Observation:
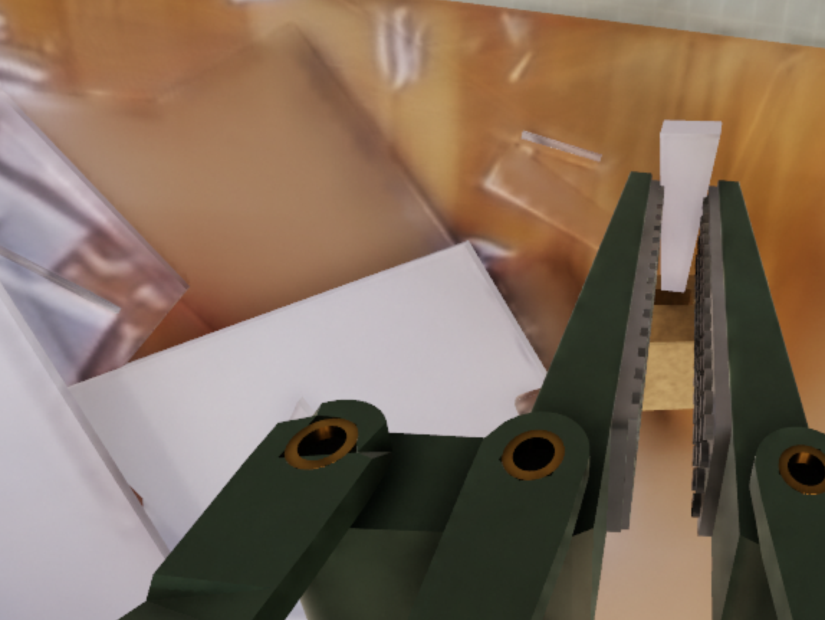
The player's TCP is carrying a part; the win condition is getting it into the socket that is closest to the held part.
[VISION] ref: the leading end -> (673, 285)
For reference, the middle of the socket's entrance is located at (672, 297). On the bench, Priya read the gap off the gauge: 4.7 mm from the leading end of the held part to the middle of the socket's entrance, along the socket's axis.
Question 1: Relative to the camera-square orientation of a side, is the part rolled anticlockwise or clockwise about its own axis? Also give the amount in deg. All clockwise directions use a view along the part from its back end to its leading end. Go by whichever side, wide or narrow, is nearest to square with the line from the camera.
Clockwise, 4 deg
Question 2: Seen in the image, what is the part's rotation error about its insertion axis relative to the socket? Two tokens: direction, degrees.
clockwise 12
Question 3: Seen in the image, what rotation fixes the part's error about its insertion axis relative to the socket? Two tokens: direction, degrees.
anticlockwise 12
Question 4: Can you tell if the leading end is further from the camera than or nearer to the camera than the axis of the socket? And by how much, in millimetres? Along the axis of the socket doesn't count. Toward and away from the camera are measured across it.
Nearer, 0.3 mm
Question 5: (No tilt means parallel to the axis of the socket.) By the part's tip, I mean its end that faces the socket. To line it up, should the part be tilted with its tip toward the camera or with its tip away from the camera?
Tilt it 11° with its tip toward the camera.
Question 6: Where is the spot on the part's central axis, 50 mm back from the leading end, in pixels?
(687, 146)
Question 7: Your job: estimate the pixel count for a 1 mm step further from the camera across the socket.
2.7
